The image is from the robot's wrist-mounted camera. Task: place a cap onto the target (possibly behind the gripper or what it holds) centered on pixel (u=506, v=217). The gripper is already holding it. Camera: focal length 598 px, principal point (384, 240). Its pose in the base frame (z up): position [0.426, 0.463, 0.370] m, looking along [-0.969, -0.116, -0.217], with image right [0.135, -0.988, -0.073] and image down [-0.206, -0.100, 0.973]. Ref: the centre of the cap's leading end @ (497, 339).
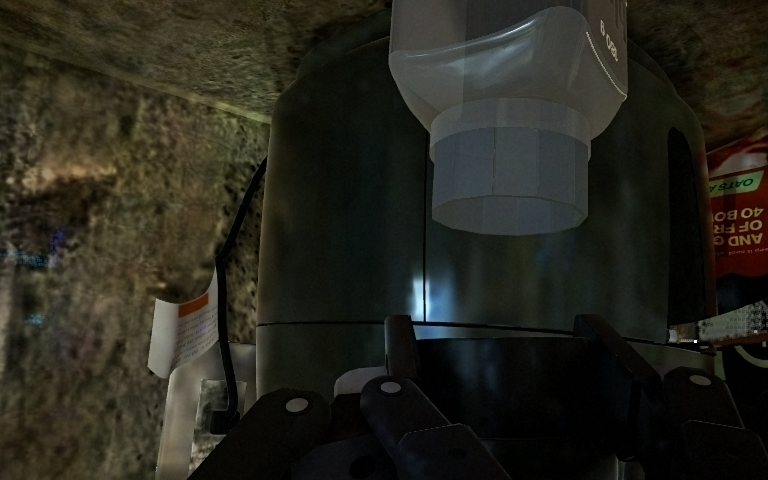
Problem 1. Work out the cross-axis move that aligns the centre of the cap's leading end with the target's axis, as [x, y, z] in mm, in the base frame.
[4.4, 0.1, 0.0]
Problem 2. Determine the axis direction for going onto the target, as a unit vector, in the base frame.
[0.00, 0.00, -1.00]
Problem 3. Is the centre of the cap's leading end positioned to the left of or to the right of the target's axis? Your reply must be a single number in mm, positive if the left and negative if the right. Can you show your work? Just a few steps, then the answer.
Leading end at (497, 339), target at (506, 217)
Gap along the axis ≈ 32.0 mm
Pushed straight on, it lands at (501, 221)
Its miss has a component of 4.9 px to the left
Scale that way ≈ 3.76 px/mm
Offset = 4.9 / 3.76 = 1.3 mm
=> 1.3
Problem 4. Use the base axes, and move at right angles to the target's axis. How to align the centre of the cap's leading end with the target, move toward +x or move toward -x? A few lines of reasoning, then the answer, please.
Move to the right ≈ 1.3 mm, along [0.32, -0.95, 0.00]
Move further from the camera ≈ -4.2 mm, along [-0.95, -0.32, 0.00]
x: 1.3 × 0.32 + -4.2 × -0.95 = 4.4 mm
=> +x
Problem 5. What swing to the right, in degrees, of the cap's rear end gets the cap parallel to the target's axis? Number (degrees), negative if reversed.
-5
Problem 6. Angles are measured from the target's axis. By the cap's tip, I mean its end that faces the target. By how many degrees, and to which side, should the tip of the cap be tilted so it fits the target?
5° to the right
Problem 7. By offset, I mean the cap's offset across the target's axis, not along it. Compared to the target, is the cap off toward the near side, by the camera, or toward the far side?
Toward the far side, 4.2 mm.
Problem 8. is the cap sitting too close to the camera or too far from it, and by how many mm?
too far from the camera, 4.2 mm
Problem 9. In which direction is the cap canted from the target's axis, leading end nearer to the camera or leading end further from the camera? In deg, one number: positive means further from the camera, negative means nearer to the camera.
-1
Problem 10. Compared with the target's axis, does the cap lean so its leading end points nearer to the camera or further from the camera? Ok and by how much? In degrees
1° nearer
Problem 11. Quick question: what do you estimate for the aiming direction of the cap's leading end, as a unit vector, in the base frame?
[0.00, 0.09, -1.00]
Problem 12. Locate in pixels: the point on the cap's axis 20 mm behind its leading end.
(502, 418)
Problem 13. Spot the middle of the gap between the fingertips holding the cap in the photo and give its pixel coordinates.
(492, 343)
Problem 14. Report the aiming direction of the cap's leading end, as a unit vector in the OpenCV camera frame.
[-0.02, -0.98, 0.21]
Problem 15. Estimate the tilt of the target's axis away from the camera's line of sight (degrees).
75
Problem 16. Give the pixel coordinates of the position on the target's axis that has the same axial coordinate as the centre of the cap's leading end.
(502, 338)
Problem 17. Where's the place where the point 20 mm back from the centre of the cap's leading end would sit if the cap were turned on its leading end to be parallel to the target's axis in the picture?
(495, 417)
